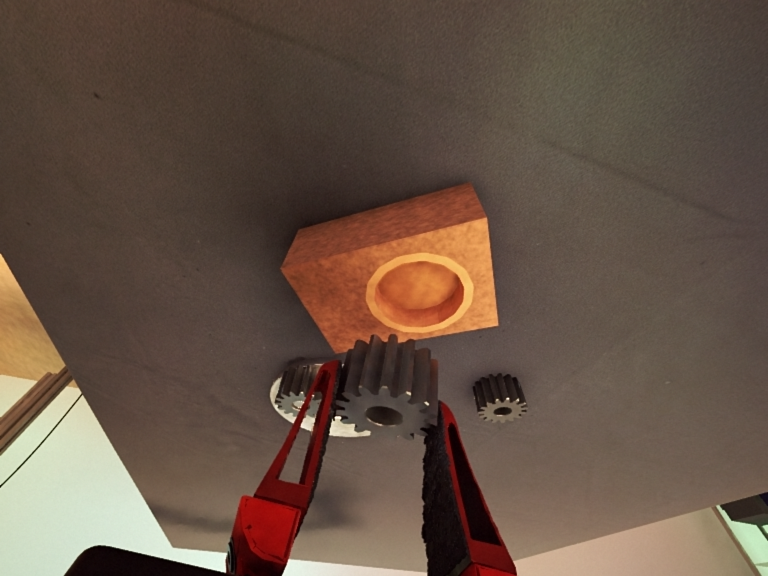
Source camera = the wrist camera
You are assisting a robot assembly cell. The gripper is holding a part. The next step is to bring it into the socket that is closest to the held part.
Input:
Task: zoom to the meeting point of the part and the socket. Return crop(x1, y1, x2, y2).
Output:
crop(290, 170, 540, 420)
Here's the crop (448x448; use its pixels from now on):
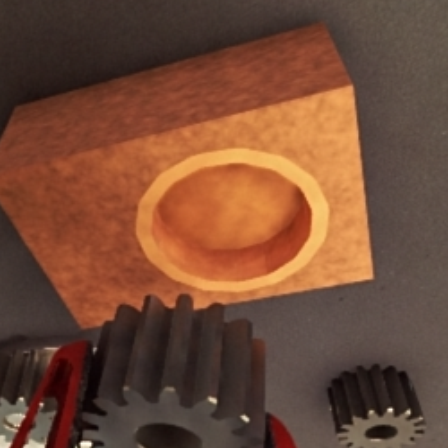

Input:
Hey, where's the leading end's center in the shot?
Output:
(182, 347)

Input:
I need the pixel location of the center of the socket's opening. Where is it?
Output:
(231, 228)

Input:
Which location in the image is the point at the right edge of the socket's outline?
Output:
(312, 225)

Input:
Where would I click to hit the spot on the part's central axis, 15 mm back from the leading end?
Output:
(174, 400)

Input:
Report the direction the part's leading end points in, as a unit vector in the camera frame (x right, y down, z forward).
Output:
[0.15, -0.64, 0.76]

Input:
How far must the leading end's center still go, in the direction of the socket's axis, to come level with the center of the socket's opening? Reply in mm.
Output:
37.2 mm

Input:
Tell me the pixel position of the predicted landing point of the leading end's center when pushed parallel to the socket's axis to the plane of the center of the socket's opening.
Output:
(184, 246)

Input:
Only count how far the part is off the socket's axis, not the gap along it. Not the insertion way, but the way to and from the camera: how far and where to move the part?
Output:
7.0 mm closer to the camera

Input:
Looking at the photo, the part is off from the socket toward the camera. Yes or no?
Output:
No

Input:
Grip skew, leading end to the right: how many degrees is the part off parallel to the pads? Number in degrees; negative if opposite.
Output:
0

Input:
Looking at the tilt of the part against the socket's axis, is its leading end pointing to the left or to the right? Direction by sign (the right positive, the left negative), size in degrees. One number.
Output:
7

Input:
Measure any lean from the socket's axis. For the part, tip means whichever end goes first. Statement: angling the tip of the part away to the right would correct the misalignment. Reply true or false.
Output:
false

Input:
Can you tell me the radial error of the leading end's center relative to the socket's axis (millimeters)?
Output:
16.0
